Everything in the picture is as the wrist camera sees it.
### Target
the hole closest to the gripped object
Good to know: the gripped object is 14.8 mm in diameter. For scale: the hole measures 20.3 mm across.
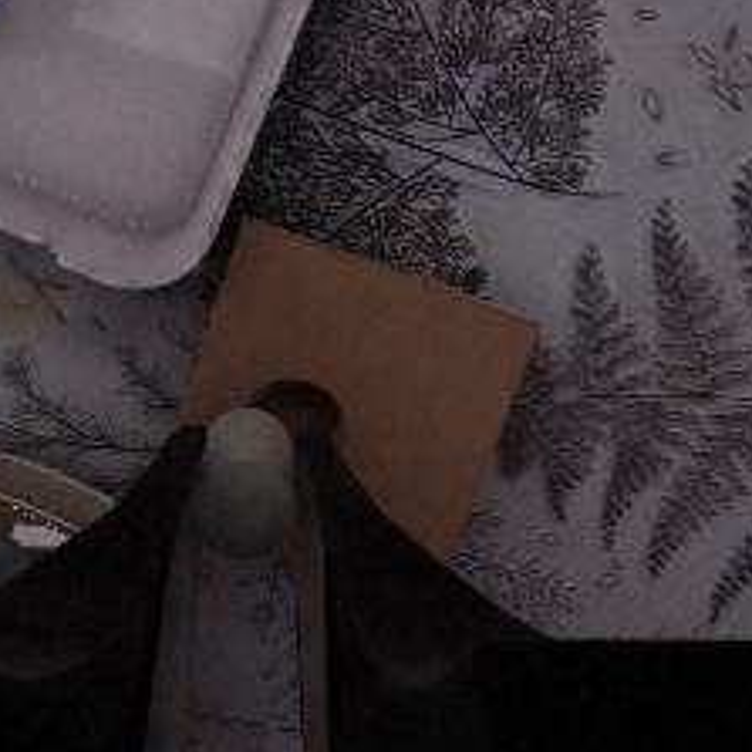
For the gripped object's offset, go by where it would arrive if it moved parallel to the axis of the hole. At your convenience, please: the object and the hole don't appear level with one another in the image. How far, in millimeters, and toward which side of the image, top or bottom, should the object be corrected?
Toward the bottom, 2.2 mm
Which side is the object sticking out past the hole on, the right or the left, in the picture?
left
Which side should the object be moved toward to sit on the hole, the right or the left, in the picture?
right
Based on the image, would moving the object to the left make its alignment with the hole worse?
Yes
